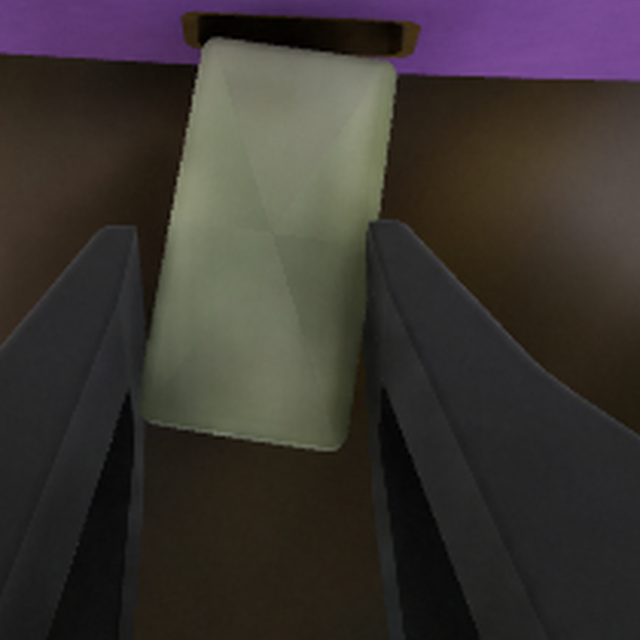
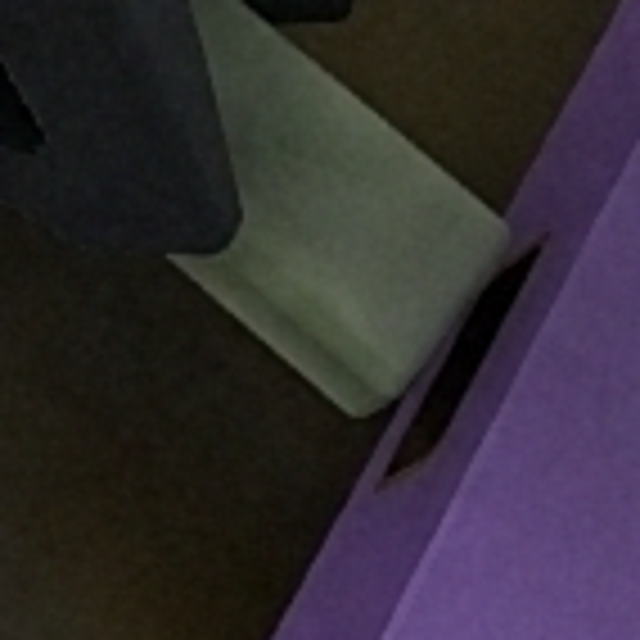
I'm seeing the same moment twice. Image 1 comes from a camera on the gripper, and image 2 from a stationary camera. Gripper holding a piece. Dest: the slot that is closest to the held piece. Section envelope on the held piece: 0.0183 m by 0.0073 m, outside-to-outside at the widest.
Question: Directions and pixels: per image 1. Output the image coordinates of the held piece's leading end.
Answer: (300, 58)
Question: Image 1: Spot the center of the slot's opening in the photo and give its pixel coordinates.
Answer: (300, 35)
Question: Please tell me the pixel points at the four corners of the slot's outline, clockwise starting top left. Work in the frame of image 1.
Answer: (193, 13), (408, 23), (399, 56), (198, 47)
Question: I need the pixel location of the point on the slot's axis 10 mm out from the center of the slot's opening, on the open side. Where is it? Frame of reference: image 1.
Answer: (295, 134)
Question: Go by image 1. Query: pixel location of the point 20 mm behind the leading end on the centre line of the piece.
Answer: (268, 262)
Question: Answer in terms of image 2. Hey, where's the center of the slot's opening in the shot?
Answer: (462, 361)
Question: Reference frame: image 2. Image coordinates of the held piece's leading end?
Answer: (440, 328)
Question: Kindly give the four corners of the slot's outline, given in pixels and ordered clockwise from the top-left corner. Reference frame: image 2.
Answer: (487, 281), (546, 239), (434, 452), (377, 484)
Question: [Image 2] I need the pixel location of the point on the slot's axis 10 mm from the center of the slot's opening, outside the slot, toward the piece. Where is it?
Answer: (351, 282)
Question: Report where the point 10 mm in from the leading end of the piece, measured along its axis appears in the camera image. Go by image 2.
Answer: (335, 238)
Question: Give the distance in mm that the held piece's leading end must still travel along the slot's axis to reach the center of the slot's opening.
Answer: 3.1 mm
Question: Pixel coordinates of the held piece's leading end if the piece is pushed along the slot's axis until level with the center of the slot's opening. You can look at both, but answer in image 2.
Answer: (476, 353)
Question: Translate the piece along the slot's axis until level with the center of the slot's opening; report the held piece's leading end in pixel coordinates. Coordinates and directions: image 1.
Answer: (302, 27)
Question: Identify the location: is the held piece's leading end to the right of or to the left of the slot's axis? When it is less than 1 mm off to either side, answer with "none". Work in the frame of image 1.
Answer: none
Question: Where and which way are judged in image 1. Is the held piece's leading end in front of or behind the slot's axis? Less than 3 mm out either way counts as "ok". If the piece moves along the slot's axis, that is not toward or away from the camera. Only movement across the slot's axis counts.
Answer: ok
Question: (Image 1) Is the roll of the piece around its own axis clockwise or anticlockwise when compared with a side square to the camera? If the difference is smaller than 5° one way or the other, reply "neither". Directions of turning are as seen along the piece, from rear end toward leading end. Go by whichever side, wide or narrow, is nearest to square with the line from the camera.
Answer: neither
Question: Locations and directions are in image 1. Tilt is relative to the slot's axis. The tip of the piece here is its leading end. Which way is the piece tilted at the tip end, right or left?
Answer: Right
